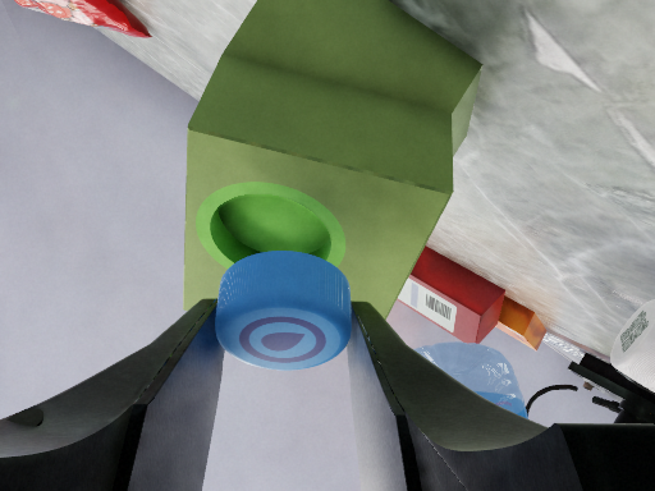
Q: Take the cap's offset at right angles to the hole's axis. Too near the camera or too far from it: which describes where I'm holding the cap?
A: Too near the camera.
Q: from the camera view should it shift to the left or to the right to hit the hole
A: to the left
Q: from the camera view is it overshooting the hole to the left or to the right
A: to the right
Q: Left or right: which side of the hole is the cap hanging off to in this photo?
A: right
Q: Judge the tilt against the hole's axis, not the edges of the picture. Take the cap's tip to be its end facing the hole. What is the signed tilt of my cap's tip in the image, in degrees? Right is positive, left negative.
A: -7.5°
